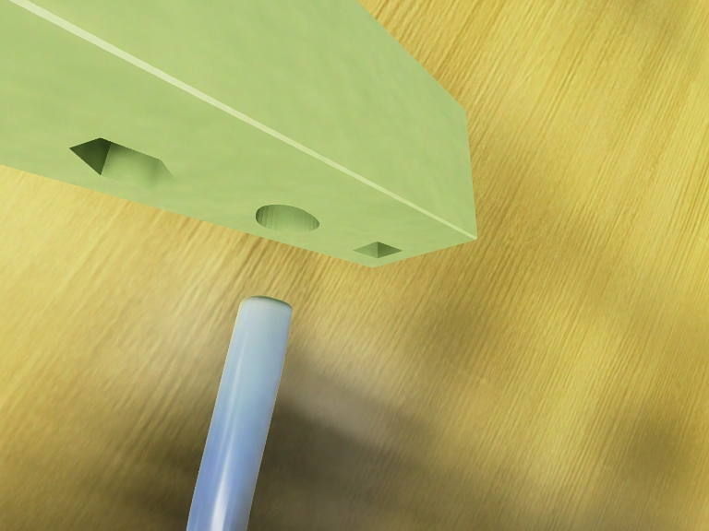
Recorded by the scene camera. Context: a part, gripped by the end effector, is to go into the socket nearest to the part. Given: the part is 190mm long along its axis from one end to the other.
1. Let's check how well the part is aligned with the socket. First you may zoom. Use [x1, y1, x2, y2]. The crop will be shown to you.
[80, 30, 510, 460]
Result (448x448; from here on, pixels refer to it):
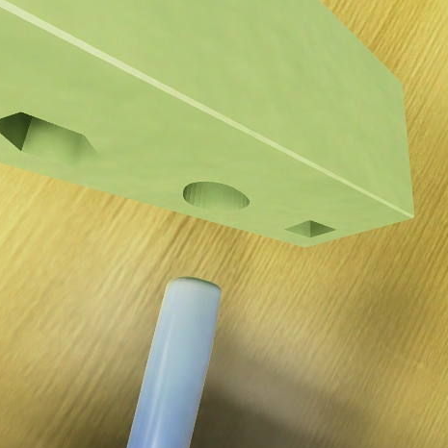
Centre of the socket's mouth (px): (215, 198)
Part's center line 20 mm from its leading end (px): (179, 357)
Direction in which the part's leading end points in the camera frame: [0.12, -0.95, 0.28]
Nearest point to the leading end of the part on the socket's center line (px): (207, 272)
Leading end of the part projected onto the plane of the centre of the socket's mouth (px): (203, 211)
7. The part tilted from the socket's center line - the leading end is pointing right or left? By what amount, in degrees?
5° right
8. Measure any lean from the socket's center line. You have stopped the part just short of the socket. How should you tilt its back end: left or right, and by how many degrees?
Right, 5°
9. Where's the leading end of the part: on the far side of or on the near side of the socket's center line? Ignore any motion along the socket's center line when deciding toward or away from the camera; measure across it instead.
Far side
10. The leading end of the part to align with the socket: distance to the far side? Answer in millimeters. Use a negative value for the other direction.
-10
